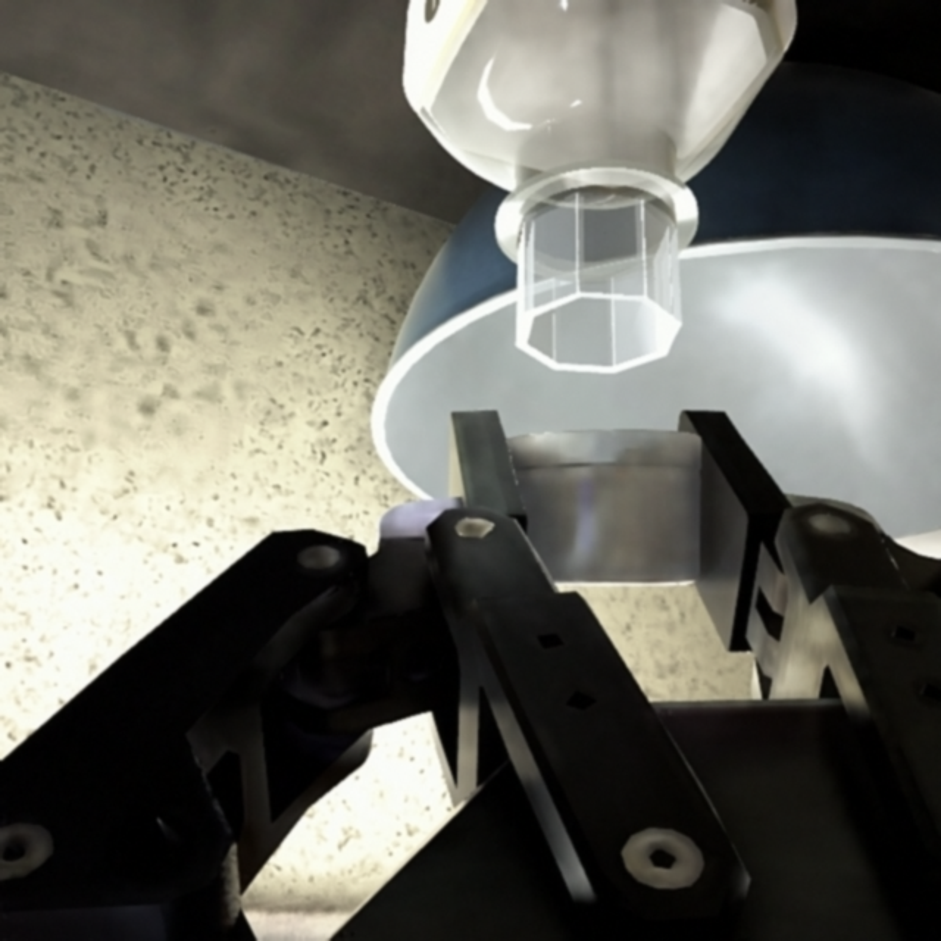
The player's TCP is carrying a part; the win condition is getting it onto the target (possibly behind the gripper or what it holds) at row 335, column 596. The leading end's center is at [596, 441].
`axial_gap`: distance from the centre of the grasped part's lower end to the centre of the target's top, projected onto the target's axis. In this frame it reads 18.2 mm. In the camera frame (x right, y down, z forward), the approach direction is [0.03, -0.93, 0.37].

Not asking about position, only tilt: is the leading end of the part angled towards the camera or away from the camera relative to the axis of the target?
Towards
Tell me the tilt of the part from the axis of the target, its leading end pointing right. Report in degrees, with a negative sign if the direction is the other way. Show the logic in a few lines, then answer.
Leading end at [596, 441]
20 mm back along its center line: [598, 572]
If it were straight, that would be at [597, 567]
The difference has a component of 0.9 px right
At about 6.8 px/mm, that's 0.9 / 6.8 = 0.1 mm
Its tail end leans asin(0.1 / 20) = 0° that way
Answer: 0
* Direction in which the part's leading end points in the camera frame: [-0.01, -1.00, 0.08]
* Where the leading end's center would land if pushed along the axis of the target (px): [594, 335]
